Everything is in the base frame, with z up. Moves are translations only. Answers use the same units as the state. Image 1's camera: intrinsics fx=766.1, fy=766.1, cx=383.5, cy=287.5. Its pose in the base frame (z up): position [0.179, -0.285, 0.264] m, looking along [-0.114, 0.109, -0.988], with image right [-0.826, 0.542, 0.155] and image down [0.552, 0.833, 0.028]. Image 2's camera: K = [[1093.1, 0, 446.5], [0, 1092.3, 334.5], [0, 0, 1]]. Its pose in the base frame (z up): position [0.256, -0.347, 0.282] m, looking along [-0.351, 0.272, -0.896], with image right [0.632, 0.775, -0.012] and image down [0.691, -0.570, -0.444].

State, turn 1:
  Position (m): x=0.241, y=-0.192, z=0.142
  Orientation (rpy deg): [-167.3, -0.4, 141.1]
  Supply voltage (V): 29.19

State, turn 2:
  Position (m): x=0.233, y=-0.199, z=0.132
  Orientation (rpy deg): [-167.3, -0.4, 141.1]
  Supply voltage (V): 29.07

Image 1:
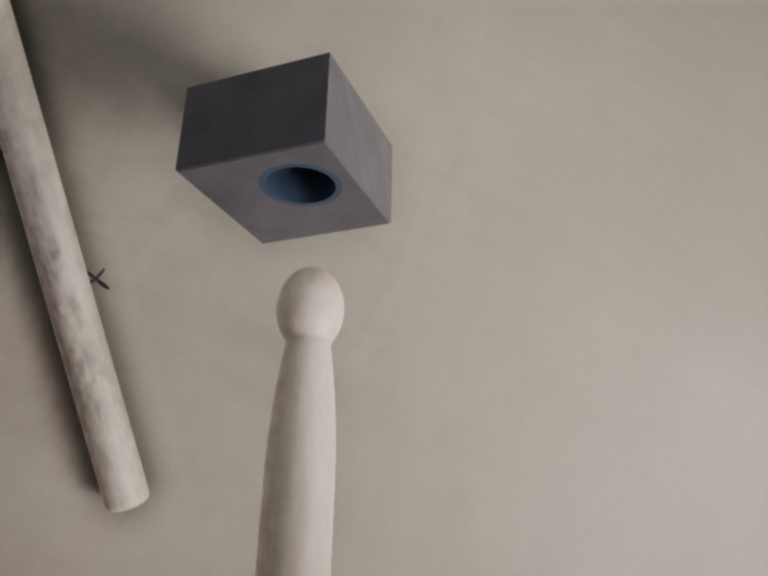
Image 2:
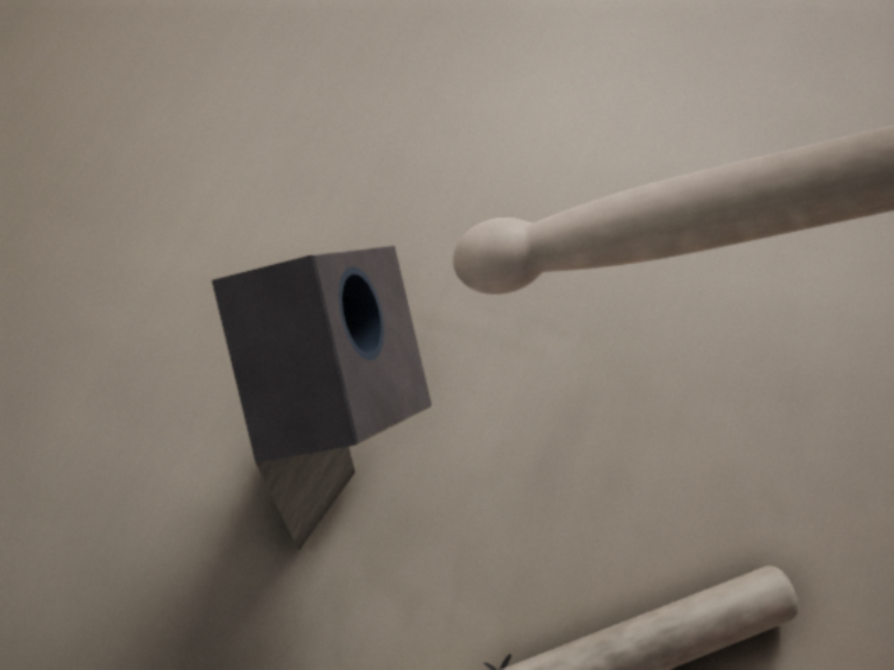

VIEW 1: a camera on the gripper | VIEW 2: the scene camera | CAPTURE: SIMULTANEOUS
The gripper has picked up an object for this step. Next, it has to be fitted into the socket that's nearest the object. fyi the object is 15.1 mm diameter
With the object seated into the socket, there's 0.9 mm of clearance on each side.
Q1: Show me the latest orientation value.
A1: [-167.3, -0.4, 141.1]
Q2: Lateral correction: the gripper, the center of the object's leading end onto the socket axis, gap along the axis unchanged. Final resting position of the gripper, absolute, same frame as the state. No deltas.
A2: x=0.237, y=-0.200, z=0.129
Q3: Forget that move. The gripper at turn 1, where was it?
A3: x=0.241, y=-0.192, z=0.142
